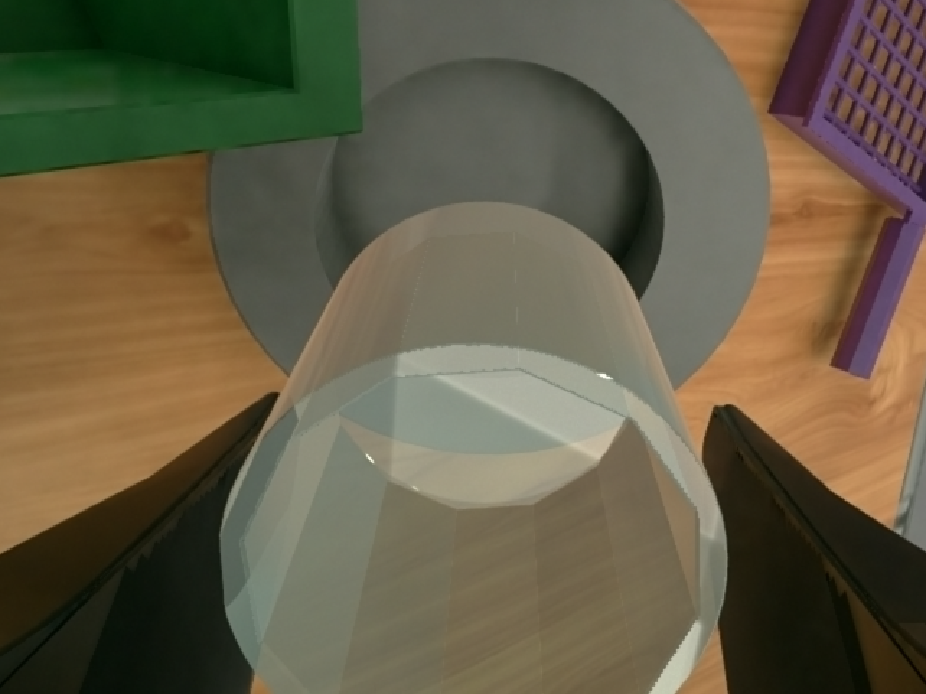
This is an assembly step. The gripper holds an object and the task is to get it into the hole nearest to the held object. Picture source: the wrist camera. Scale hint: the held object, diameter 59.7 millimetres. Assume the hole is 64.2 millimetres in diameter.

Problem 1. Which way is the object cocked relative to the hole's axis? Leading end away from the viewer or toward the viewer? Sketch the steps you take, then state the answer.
If it were straight, the object would be seen about 32° from end-on
It's seen about 23° from end-on
Its back end leans 32 - 23 = 9° toward the viewer, so its leading end points away from the viewer
Answer: away
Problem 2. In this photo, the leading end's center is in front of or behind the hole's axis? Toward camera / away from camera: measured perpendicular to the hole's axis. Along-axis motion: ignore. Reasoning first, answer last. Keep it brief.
Leading end at [484, 360], hole at [490, 231]
Gap along the axis ≈ 11.4 mm
Pushed straight in, it lands at [485, 328]
Its miss has a component of 97.4 px away from the viewer
Scale that way ≈ 4.69 px/mm
Offset = 97.4 / 4.69 = 20.8 mm
Answer: behind
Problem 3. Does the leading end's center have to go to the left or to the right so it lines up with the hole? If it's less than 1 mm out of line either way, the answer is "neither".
neither
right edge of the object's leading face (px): [647, 364]
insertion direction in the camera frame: [-0.02, -0.46, 0.89]
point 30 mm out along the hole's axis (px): [487, 311]
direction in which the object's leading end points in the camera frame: [-0.02, -0.31, 0.95]
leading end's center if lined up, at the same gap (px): [489, 258]
